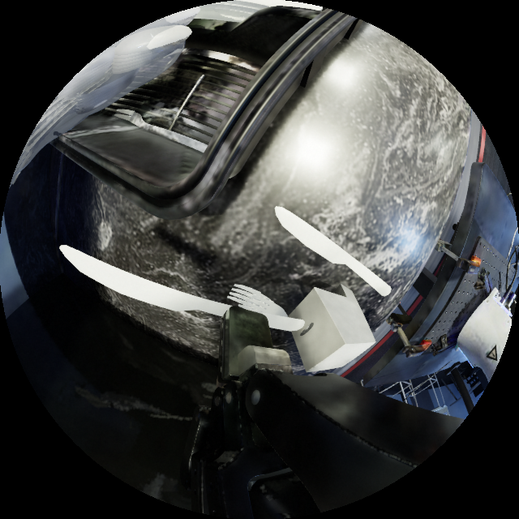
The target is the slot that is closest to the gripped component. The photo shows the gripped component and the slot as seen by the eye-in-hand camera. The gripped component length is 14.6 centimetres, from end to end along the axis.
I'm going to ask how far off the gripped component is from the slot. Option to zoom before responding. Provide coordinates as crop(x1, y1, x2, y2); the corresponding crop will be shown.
crop(240, 290, 340, 390)
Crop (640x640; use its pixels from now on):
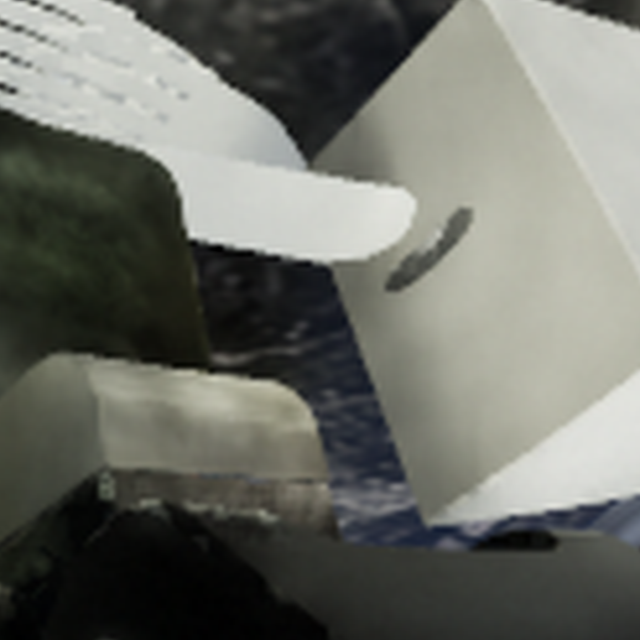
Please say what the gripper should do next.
Shift the gripped component 1.9 mm toward the bottom of the picture and 2.2 mm nearer to the camera. Then slide it straight in.
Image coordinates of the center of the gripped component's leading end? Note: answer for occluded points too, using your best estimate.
[398, 232]
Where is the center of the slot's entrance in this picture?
[429, 253]
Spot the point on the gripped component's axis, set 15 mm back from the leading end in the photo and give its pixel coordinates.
[288, 216]
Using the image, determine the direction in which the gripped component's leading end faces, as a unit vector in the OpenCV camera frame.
[0.84, 0.32, 0.43]
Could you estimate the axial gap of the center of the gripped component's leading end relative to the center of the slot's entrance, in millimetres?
2.8 mm
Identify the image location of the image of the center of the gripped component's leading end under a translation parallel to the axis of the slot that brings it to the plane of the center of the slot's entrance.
[417, 234]
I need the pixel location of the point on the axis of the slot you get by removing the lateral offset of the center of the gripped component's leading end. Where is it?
[410, 251]
